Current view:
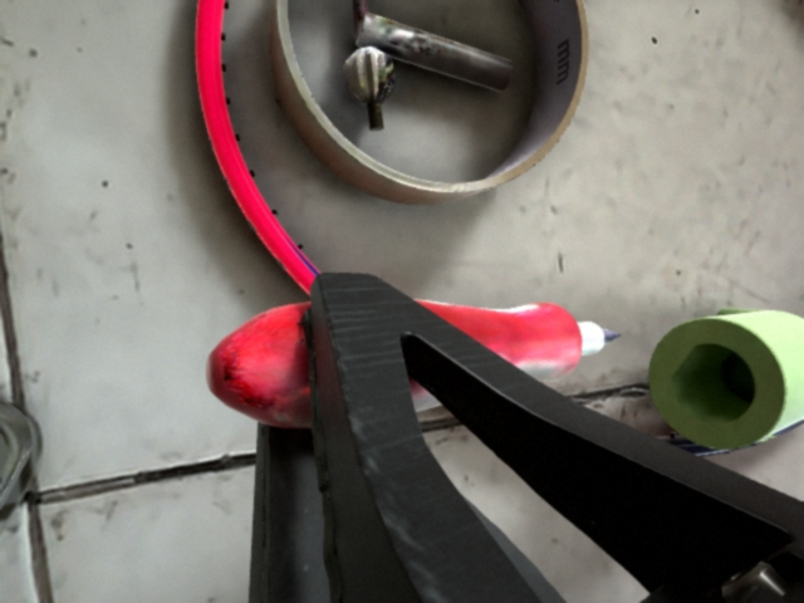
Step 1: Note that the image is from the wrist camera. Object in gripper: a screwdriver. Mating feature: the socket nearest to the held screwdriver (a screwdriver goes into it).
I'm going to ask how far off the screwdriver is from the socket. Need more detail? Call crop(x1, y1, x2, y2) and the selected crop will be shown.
crop(444, 110, 804, 470)
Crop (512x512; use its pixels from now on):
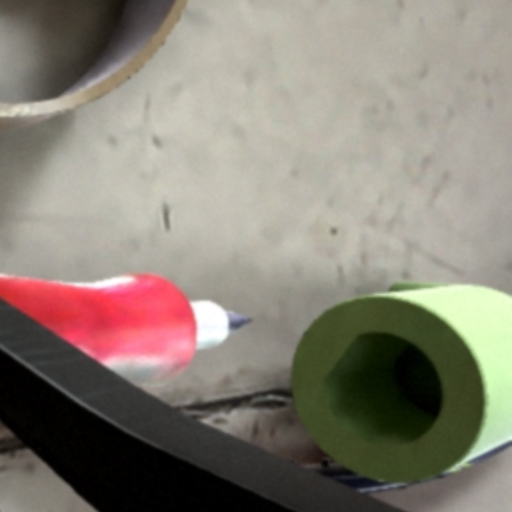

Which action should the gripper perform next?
Shift the screwdriver 16.8 mm down in the image and 9.5 mm closer to the camera. Then push it straight in.

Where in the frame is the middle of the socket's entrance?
[380, 388]

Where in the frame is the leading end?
[252, 320]

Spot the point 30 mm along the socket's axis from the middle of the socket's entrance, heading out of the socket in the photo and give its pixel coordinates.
[303, 410]

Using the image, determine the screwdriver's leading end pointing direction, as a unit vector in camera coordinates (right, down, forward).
[0.76, -0.01, 0.65]

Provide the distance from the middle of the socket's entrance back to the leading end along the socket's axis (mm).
21.3

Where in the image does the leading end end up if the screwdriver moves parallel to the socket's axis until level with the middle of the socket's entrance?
[308, 312]
